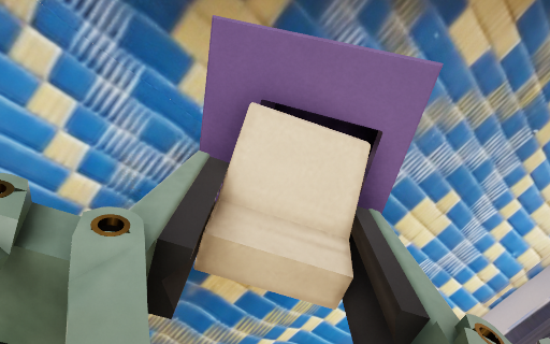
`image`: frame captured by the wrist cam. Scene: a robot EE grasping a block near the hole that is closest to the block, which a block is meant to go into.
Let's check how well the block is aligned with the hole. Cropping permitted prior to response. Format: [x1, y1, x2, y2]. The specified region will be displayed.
[170, 50, 410, 290]
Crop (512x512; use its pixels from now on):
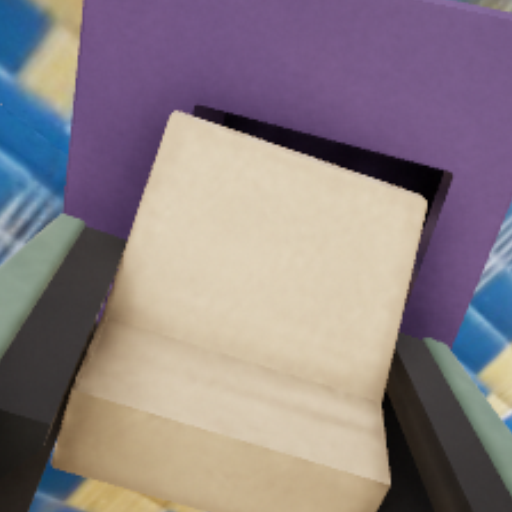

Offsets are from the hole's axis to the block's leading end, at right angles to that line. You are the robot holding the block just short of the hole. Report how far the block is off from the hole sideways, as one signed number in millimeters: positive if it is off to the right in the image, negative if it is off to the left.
-4.0 mm

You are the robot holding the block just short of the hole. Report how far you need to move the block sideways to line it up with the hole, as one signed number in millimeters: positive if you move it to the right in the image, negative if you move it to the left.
+4.0 mm

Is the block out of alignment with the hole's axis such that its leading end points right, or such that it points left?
Left

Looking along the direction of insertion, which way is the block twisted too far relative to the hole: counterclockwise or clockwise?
clockwise

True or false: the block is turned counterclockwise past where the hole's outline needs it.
False

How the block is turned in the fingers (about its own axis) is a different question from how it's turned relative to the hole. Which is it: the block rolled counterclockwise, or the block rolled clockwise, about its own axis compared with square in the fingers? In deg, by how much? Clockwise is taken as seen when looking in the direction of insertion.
2° counterclockwise
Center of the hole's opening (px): (287, 257)
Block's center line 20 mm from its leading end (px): (257, 317)
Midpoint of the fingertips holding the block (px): (239, 327)
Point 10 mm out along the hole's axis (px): (275, 275)
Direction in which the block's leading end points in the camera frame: [0.03, -0.37, 0.93]
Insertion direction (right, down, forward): [0.30, -0.34, 0.89]
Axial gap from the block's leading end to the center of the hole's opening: 9.9 mm
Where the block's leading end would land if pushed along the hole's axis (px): (268, 253)
